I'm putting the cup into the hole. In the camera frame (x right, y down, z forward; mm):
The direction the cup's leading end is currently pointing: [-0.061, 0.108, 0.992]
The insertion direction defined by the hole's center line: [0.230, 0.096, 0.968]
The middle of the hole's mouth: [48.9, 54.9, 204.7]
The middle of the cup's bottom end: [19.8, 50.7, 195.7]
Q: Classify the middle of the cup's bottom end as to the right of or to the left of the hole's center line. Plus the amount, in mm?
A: Left, 26.1 mm
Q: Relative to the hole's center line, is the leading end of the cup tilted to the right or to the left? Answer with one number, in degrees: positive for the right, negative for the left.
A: -17
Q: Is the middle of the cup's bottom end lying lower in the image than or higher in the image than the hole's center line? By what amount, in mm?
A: Higher, 3.3 mm
